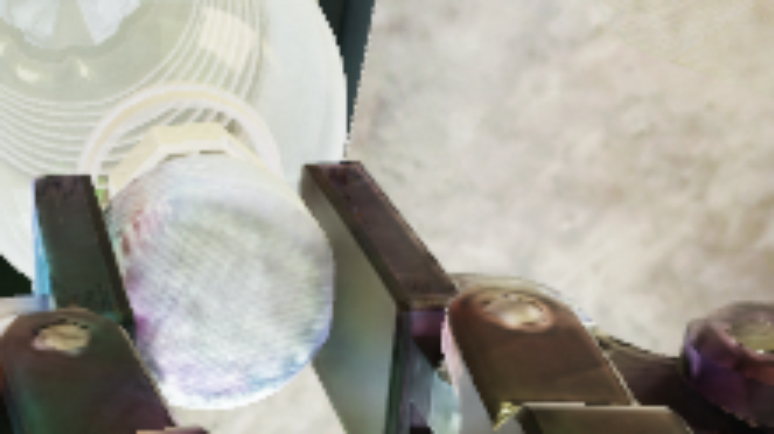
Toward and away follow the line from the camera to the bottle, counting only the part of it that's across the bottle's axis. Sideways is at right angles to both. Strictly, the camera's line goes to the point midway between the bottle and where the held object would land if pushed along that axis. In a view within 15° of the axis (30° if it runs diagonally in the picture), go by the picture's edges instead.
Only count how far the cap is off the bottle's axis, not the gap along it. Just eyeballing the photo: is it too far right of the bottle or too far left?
It's too far left.

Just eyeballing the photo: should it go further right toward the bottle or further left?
It should go further right.

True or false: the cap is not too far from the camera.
True
